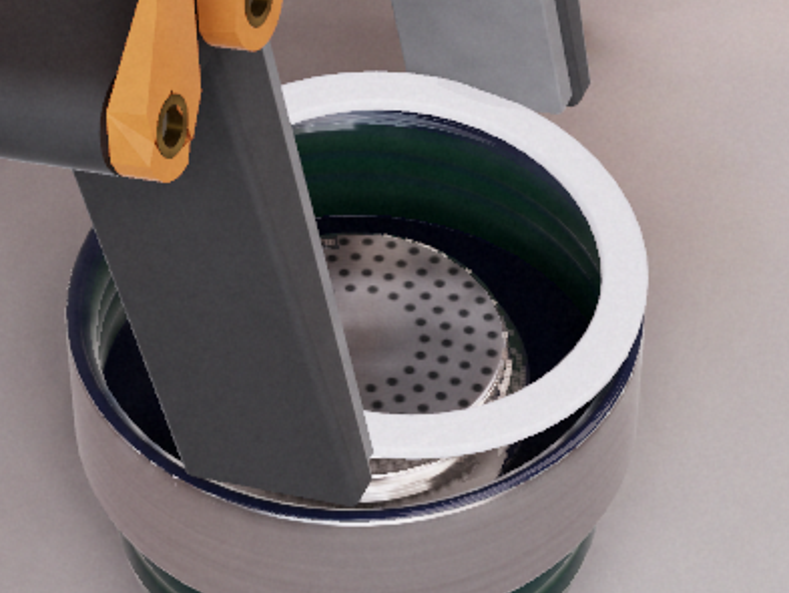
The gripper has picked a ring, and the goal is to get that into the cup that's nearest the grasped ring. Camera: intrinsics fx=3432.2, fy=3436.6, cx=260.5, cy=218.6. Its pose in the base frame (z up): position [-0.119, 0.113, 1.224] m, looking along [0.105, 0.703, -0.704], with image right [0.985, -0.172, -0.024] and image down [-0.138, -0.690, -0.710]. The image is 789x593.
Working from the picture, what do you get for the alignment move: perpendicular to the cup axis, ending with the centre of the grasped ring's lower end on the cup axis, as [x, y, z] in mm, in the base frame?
[-4.3, 2.0, 0.0]
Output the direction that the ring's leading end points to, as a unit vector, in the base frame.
[-0.07, 0.06, -1.00]
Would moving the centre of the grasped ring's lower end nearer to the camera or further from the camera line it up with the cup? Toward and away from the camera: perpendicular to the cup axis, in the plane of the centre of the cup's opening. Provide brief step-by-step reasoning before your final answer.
Leading end at (393, 261), cup at (354, 298)
Gap along the axis ≈ 7.3 mm
Pushed straight in, it lands at (393, 305)
Its miss has a component of 6.7 px nearer to the camera
Scale that way ≈ 6.14 px/mm
Offset = 6.7 / 6.14 = 1.1 mm
Final answer: Further
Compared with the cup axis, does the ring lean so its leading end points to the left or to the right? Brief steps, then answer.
Leading end at (393, 261)
10 mm back along its center line: (401, 203)
If it were straight, that would be at (394, 199)
The difference has a component of 7.3 px to the right
At about 8.79 px/mm, that's 7.3 / 8.79 = 0.8 mm
Its top leans asin(0.8 / 10) = 5° that way, so its leading end points to the left
Final answer: Left
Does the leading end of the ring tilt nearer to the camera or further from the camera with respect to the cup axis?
Further
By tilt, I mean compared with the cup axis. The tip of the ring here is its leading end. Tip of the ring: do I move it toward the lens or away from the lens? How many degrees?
Toward the lens, 3°
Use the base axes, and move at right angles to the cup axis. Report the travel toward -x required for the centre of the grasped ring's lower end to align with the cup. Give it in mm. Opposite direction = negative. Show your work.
Move to the right ≈ -4.6 mm, along [0.98, -0.19, 0.00]
Move further from the camera ≈ 1.1 mm, along [0.19, 0.98, 0.00]
x: -4.6 × 0.98 + 1.1 × 0.19 = -4.3 mm
Final answer: 4.3
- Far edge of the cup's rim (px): (355, 110)
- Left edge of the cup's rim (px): (78, 298)
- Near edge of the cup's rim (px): (353, 509)
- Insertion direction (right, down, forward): [0.02, 0.71, 0.70]
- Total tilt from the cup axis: 5°
